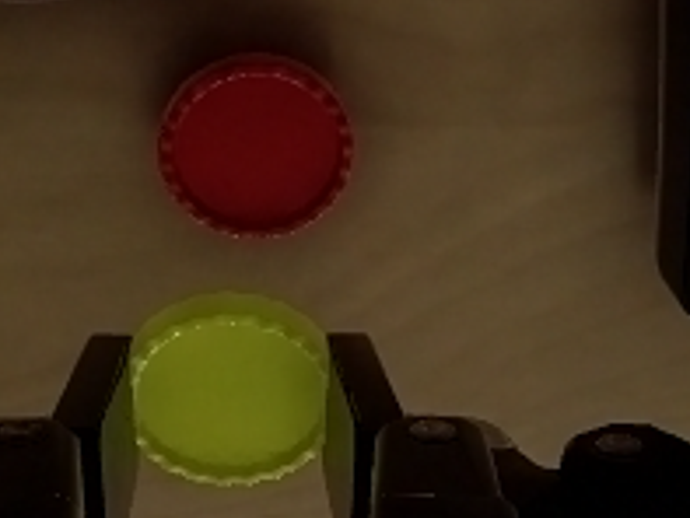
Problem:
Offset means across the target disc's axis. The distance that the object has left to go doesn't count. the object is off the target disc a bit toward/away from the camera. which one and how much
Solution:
away, 21.3 mm

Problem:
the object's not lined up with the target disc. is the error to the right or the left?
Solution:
to the left

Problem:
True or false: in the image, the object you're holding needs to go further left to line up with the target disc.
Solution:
False

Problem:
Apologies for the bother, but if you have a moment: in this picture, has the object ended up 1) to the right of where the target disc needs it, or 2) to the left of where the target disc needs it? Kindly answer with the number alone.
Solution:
2
